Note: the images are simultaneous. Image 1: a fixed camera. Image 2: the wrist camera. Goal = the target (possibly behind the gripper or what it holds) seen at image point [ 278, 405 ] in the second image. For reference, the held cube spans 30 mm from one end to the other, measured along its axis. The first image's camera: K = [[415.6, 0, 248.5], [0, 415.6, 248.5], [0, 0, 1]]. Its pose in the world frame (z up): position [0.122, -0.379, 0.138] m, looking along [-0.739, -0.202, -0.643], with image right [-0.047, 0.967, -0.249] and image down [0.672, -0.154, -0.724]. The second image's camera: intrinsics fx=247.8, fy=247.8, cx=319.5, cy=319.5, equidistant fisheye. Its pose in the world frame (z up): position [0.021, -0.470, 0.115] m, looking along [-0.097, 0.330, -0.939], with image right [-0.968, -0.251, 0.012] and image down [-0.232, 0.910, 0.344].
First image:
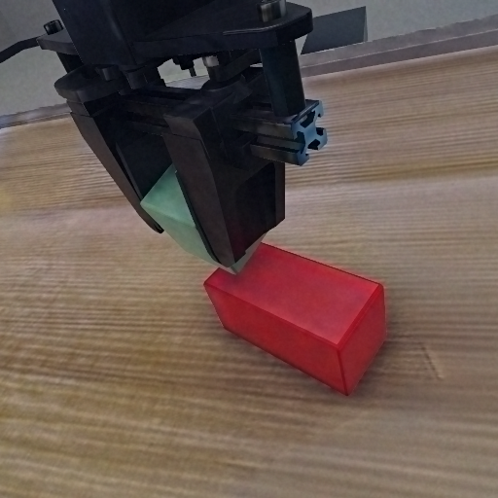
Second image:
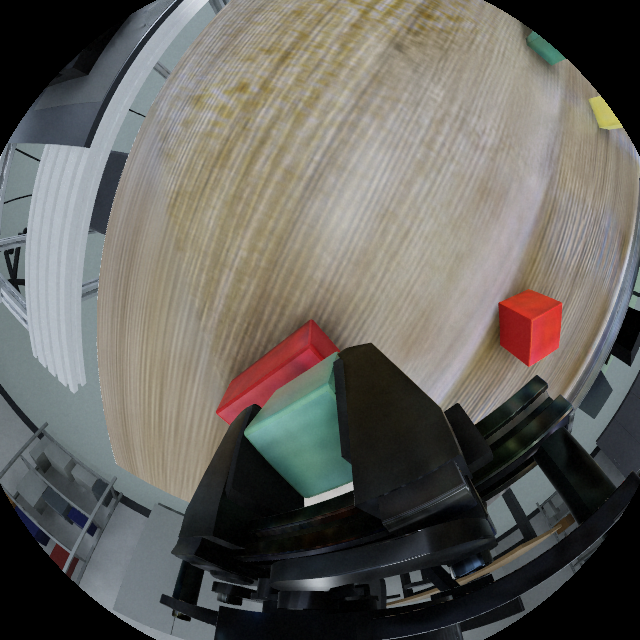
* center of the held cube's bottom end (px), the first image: (232, 232)
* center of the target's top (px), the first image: (285, 283)
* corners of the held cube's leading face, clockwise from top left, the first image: (227, 195), (282, 212), (238, 277), (185, 252)
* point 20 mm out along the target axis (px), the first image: (274, 242)
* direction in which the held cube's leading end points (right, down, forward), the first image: [0.41, 0.54, 0.74]
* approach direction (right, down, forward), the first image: [0.25, 0.72, 0.64]
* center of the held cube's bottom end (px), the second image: (328, 402)
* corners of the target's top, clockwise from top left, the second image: (213, 413), (310, 343), (355, 391), (257, 448)
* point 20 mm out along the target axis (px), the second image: (272, 438)
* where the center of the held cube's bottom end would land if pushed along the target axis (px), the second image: (327, 382)
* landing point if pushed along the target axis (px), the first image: (241, 257)

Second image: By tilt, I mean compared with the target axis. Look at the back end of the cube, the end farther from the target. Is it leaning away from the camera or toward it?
Toward it

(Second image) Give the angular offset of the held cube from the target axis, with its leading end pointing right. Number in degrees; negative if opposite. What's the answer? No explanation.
10

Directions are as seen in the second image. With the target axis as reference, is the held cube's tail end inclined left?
yes

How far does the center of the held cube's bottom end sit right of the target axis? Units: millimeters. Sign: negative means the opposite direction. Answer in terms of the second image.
20

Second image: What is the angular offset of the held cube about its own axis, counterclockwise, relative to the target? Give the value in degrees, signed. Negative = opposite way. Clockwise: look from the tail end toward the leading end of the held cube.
-2

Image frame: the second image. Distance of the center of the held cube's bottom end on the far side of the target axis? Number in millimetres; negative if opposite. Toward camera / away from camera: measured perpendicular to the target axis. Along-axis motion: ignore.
-15

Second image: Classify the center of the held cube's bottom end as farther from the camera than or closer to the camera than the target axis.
closer

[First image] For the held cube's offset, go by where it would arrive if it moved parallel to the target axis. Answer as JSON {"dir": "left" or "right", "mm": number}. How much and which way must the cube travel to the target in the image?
{"dir": "right", "mm": 13}

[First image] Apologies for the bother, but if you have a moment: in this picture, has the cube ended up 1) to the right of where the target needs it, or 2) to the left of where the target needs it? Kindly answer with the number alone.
2

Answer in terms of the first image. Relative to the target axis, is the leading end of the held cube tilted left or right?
right
